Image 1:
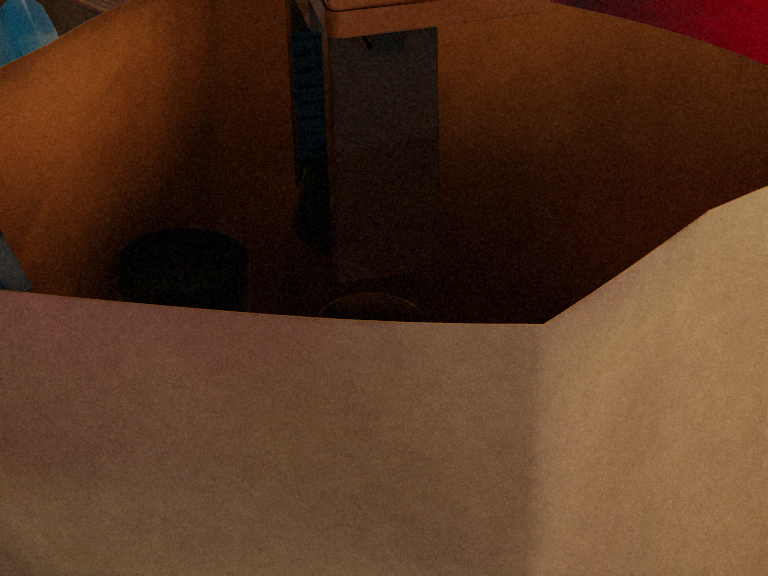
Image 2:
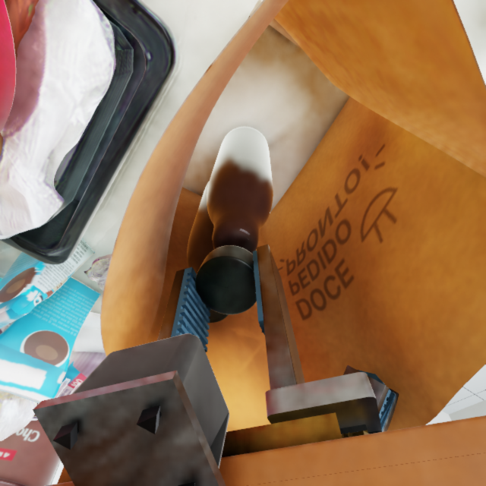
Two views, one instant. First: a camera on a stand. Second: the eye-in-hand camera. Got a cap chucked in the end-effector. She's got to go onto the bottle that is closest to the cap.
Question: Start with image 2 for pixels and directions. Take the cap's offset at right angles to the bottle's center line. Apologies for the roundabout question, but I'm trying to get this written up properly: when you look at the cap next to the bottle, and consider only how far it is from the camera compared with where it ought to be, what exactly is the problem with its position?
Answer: It's too far from the camera
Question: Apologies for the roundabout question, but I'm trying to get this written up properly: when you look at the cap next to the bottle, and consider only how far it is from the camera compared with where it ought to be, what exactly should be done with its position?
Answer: Move it closer to the camera
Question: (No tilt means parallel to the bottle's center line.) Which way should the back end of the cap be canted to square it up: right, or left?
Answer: It should be canted right.
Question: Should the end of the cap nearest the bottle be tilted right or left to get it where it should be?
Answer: left
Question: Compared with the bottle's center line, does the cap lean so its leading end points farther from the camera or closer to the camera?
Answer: farther
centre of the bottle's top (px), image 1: (370, 310)
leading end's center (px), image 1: (357, 239)
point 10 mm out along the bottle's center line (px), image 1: (370, 271)
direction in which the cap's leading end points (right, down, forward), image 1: [-0.25, 0.88, 0.40]
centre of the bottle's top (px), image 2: (234, 247)
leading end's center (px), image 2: (231, 273)
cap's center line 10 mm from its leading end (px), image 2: (228, 282)
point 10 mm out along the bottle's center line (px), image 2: (233, 258)
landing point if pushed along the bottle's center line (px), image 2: (233, 252)
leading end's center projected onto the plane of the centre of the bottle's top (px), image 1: (357, 308)
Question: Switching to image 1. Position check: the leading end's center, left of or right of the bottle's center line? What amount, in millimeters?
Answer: 3.1 mm left
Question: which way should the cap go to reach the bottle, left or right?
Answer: right
